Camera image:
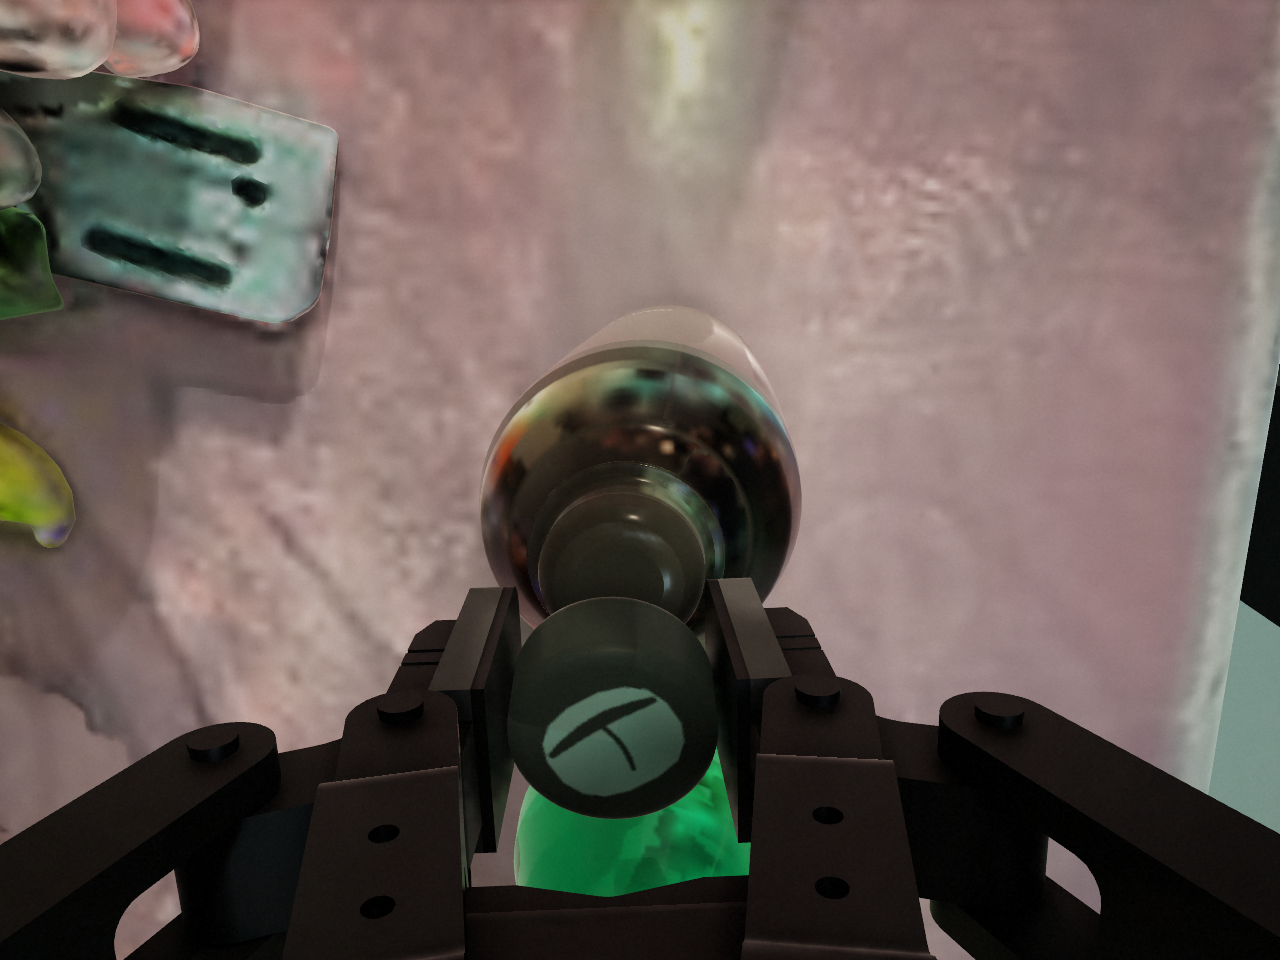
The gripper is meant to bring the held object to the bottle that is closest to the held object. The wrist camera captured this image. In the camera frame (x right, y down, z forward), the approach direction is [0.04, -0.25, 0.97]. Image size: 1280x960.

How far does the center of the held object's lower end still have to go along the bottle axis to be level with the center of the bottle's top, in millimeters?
5 mm
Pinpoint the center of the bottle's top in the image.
(618, 587)
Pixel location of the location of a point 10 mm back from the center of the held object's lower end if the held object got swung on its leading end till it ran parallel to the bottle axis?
(609, 708)
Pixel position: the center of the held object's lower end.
(614, 677)
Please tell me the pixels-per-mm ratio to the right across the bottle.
6.6
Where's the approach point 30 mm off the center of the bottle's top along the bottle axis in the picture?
(602, 674)
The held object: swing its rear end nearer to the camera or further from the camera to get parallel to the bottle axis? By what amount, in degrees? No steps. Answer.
8° nearer
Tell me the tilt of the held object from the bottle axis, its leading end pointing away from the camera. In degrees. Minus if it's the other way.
-8
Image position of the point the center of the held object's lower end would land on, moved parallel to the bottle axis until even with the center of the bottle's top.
(616, 663)
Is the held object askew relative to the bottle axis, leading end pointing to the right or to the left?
left
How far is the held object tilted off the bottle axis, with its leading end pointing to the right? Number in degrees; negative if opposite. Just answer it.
-6
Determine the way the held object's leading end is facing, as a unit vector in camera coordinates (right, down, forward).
[-0.03, -0.39, 0.92]
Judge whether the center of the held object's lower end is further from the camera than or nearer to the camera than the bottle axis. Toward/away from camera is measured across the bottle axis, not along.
further
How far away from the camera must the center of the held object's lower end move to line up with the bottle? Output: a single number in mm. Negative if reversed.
-12
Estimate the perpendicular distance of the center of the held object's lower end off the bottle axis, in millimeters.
12
